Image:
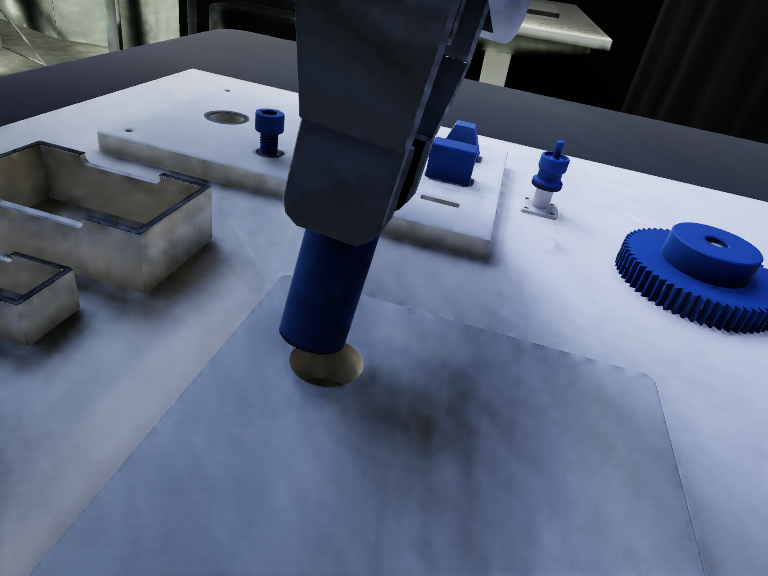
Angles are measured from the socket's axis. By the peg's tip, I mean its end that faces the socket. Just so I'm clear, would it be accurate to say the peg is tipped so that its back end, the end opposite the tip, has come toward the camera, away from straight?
No

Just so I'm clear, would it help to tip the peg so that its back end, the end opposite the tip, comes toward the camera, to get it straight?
Yes

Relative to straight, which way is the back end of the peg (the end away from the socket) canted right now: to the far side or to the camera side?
Far side

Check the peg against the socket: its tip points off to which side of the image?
Left

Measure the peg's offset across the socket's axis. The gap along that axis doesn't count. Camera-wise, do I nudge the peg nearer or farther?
nearer

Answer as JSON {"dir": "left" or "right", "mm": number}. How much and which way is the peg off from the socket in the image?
{"dir": "left", "mm": 4}

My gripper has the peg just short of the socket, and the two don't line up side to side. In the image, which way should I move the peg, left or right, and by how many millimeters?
Right, 4 mm

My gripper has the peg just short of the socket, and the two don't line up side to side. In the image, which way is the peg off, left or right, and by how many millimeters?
Left, 4 mm
